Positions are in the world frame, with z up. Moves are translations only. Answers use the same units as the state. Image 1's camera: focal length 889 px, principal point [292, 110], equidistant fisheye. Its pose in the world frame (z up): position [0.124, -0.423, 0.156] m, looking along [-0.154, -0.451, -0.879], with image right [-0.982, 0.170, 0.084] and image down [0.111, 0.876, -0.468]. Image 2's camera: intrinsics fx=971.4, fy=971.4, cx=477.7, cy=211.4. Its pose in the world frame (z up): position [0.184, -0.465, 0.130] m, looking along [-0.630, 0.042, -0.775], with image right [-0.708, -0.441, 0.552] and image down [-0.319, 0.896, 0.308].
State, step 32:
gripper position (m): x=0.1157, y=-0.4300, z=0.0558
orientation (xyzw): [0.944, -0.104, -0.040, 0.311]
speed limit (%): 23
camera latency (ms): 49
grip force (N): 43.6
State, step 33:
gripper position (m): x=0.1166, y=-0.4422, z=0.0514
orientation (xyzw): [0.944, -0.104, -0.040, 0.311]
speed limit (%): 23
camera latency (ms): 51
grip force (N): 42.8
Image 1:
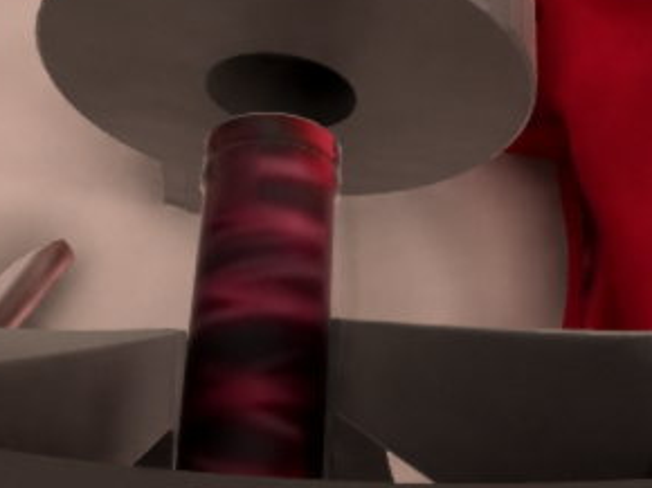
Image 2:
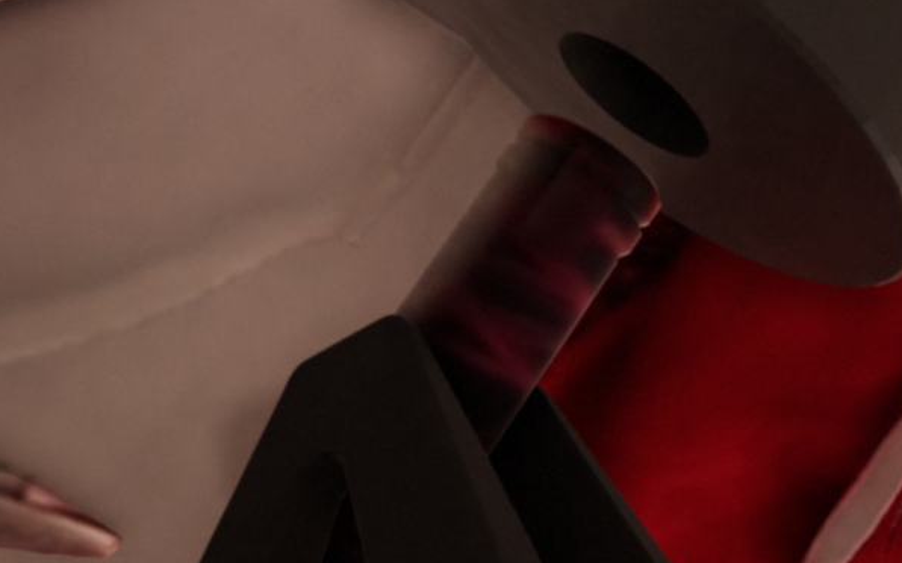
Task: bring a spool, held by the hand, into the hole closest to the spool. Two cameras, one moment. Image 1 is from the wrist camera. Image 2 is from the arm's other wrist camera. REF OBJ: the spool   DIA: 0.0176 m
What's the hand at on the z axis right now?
0.0514

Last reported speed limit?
23%

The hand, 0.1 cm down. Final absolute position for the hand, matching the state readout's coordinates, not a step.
x=0.1166, y=-0.4422, z=0.0504
